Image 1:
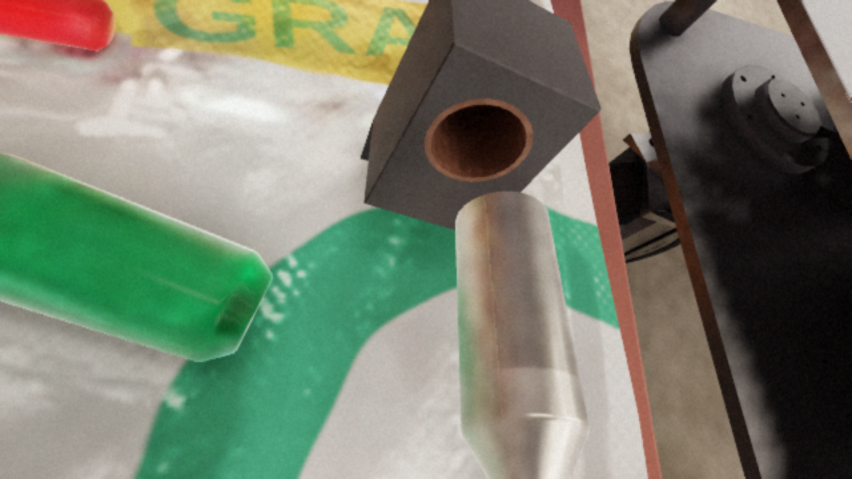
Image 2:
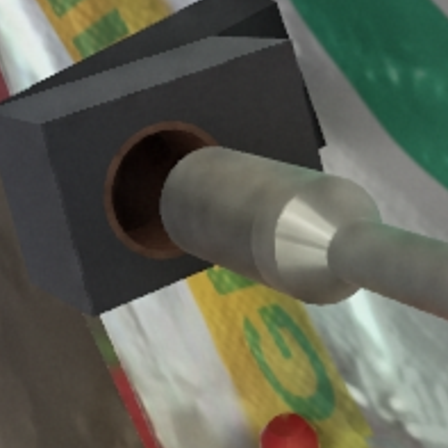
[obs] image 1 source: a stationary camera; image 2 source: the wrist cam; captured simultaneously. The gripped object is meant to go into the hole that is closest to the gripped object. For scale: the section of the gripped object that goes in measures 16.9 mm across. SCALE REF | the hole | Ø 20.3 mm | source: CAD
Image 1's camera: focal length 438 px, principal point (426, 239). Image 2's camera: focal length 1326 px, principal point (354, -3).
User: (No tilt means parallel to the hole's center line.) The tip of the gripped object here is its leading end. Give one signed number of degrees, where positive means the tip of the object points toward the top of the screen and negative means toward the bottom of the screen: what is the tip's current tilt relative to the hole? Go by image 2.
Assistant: 2

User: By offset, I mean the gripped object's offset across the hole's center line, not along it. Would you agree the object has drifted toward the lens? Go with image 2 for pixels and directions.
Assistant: Yes

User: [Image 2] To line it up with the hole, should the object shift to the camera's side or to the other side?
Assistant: the other side

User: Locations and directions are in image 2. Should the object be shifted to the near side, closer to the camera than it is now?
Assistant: No
